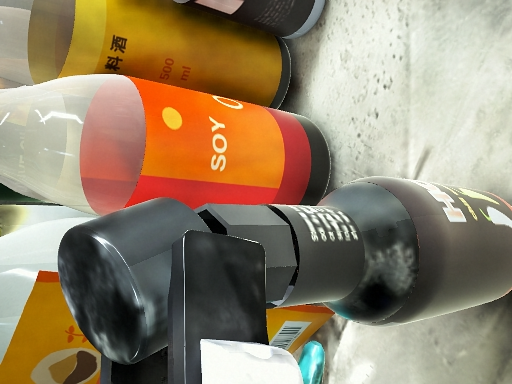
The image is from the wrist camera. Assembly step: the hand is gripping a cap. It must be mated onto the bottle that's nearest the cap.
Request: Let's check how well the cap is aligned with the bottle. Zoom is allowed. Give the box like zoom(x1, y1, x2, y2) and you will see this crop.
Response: zoom(70, 140, 280, 350)
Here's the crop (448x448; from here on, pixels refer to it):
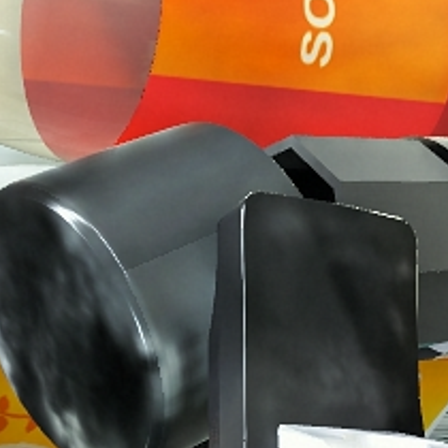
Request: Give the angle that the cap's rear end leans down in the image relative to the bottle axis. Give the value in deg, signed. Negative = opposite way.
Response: 18
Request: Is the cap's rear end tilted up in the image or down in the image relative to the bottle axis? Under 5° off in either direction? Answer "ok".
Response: down
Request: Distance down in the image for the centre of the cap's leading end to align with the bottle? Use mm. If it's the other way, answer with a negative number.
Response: -0.2
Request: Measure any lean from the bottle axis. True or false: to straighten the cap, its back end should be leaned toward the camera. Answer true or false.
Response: false
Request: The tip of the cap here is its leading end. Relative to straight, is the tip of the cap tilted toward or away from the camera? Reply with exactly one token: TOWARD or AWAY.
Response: AWAY
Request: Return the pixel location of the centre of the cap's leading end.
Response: [235, 256]
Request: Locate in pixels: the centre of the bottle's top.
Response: [281, 252]
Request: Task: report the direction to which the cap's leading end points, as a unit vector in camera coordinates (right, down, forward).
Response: [0.66, -0.26, 0.71]
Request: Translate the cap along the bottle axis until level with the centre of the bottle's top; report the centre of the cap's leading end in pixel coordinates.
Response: [279, 254]
